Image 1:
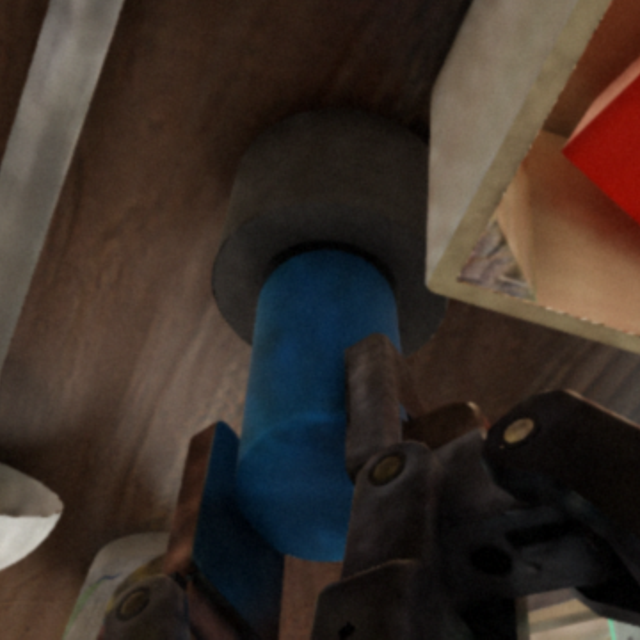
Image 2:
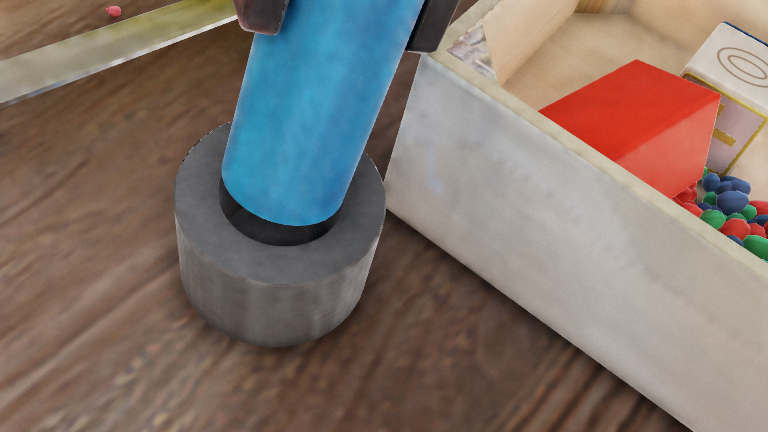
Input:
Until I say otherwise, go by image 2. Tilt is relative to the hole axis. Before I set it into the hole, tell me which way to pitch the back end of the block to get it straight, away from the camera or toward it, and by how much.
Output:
Toward the camera by 12°
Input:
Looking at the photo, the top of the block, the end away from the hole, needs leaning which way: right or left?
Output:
left
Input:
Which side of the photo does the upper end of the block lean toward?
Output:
The right.
